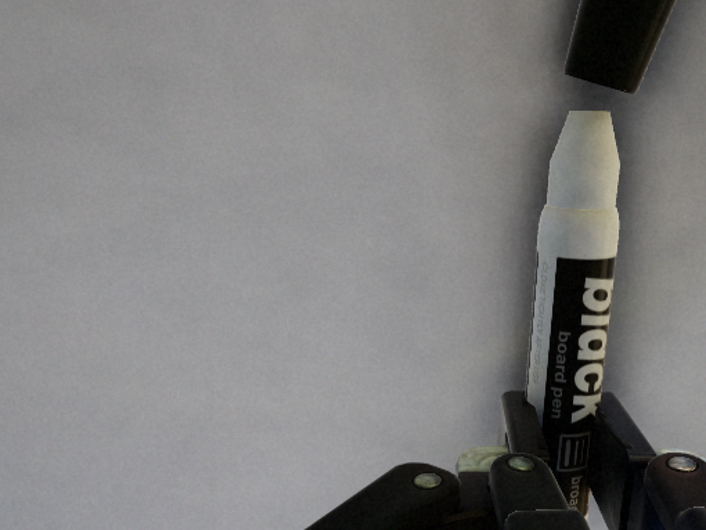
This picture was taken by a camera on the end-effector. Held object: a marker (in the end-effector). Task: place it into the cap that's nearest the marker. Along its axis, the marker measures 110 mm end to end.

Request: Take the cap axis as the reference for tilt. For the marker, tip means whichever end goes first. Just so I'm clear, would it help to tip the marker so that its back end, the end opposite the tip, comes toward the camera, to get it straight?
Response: No
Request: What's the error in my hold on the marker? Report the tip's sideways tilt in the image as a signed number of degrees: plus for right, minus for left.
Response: -14°
